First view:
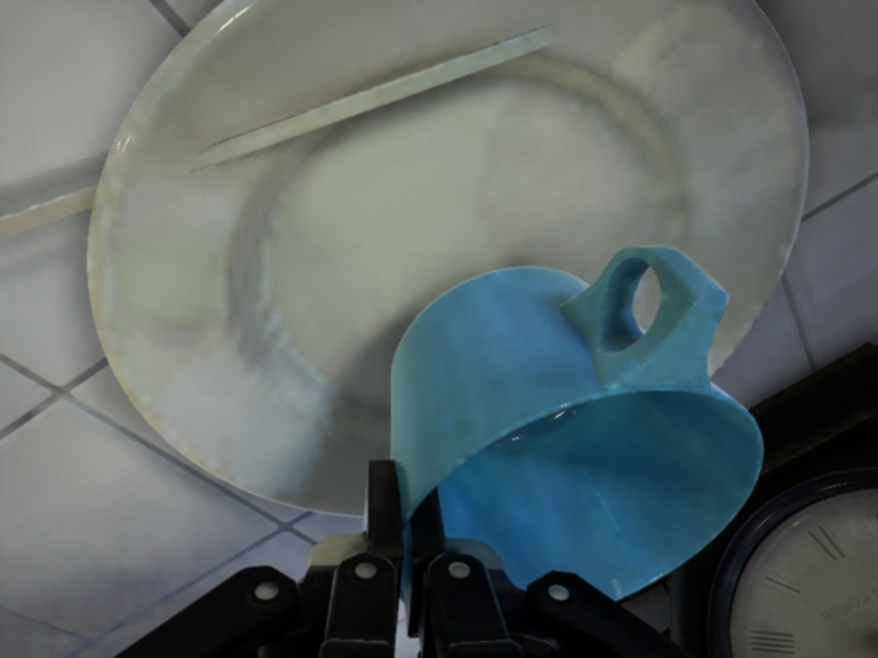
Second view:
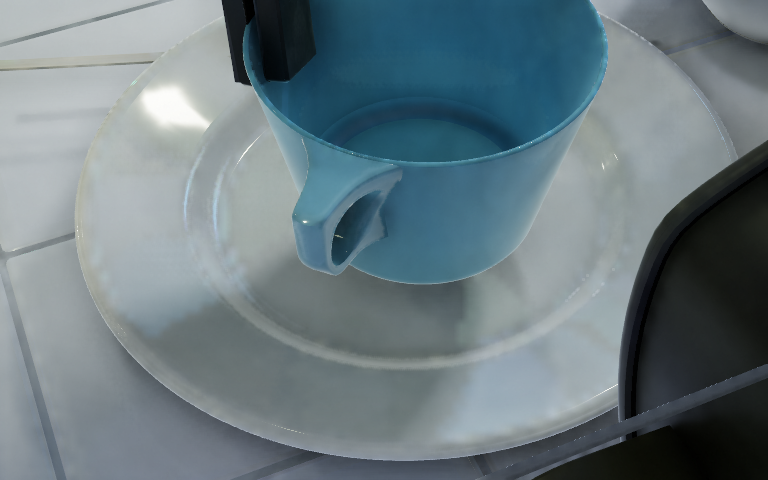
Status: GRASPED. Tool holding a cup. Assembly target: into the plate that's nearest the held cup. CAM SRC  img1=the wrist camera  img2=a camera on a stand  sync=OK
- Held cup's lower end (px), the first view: (500, 354)
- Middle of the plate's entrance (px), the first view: (477, 305)
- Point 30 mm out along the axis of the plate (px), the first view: (506, 374)
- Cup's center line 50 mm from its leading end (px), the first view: (559, 481)
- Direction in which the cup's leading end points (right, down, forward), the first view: [-0.25, -0.64, 0.73]
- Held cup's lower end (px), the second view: (420, 200)
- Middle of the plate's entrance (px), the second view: (407, 168)
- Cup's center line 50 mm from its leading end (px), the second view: (423, 76)
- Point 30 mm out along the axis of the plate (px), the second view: (405, 98)
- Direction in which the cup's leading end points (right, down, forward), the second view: [0.01, 0.66, 0.75]
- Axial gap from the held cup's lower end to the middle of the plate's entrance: 4.5 mm
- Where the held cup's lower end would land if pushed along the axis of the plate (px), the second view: (420, 210)
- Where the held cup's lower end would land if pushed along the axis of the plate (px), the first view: (496, 344)

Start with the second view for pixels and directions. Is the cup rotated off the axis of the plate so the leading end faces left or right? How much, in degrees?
Left, 1°

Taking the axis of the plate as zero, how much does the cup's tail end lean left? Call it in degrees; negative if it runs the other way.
-1

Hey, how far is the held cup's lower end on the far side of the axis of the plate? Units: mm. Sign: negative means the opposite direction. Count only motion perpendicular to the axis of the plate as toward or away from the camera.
-18.1

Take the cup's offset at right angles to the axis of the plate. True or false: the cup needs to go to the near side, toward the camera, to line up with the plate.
False
